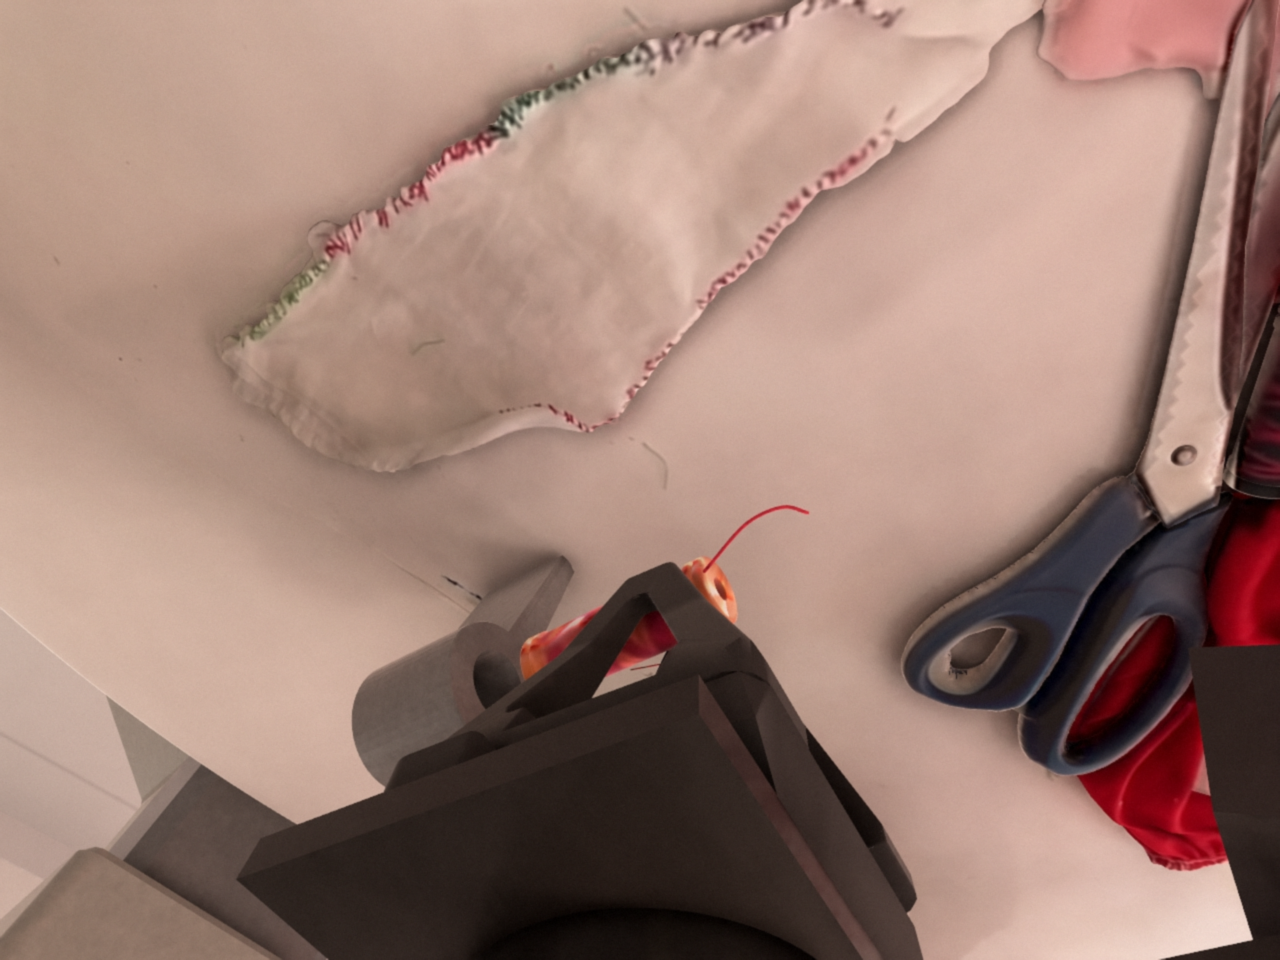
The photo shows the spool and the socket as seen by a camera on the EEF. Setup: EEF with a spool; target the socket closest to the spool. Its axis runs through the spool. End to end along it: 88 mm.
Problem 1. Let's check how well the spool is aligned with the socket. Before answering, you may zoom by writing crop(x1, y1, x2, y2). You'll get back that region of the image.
crop(420, 430, 780, 790)
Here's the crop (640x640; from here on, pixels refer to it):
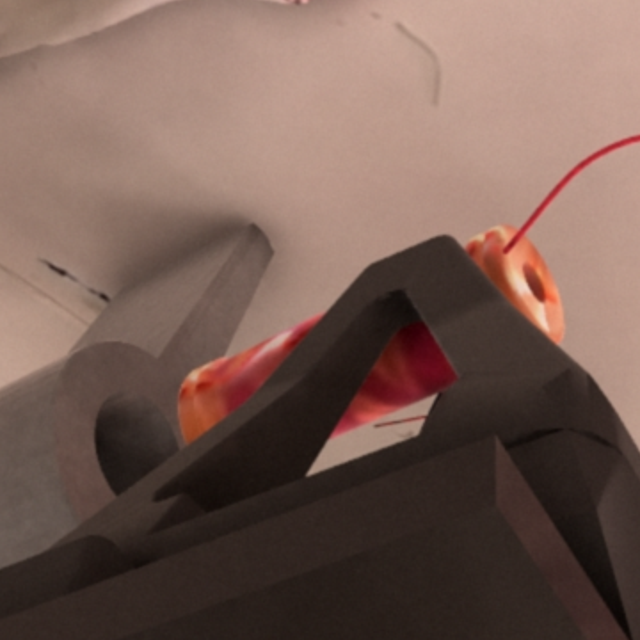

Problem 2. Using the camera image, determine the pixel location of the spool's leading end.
[213, 427]

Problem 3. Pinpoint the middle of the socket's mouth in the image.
[140, 453]

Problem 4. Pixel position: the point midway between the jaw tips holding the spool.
[455, 306]

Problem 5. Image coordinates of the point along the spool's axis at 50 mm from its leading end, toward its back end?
[478, 307]

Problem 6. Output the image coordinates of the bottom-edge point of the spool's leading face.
[236, 483]

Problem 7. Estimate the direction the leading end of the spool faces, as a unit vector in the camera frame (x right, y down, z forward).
[-0.82, 0.44, 0.36]

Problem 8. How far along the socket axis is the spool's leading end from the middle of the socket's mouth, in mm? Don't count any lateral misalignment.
12.1 mm

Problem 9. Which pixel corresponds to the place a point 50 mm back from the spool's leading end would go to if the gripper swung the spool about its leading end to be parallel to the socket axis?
[478, 311]

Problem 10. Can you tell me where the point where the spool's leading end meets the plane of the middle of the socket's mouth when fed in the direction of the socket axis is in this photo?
[155, 452]

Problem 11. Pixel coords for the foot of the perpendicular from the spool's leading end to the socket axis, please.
[198, 428]

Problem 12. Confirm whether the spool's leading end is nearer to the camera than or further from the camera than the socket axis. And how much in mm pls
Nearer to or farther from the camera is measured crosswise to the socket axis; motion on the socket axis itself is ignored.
further, 3.8 mm

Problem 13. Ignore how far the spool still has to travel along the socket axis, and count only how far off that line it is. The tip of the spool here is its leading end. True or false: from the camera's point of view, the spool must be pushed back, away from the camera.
False

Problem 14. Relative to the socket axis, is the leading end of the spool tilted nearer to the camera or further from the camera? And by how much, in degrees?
0°

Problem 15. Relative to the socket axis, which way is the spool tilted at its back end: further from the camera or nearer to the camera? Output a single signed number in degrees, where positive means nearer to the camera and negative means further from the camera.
0
